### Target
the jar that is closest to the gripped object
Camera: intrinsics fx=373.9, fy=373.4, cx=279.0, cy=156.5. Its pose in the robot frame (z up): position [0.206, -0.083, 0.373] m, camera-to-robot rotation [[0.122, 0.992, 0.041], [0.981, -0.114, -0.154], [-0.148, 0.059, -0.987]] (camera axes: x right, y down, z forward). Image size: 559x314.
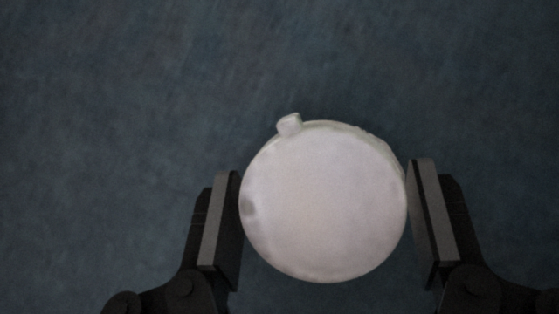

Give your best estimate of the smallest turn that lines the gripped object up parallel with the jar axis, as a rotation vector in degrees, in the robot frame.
[-2, -12, 0]
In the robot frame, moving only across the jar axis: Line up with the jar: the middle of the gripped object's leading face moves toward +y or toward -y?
+y
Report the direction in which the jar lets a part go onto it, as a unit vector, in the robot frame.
[0.00, 0.00, -1.00]
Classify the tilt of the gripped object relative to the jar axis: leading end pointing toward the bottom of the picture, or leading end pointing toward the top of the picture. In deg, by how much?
12° up
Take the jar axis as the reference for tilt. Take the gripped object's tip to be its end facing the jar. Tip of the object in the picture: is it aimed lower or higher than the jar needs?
higher
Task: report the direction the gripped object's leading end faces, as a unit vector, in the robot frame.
[-0.21, 0.03, -0.98]
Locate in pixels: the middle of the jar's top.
(337, 189)
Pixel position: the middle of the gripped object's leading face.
(321, 195)
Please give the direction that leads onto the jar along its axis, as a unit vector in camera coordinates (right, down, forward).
[0.15, -0.06, 0.99]
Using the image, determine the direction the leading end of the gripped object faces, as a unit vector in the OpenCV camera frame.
[0.15, -0.27, 0.95]
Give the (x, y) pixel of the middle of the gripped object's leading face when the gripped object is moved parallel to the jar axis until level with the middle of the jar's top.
(323, 188)
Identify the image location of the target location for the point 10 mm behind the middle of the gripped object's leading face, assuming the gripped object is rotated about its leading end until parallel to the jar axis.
(320, 200)
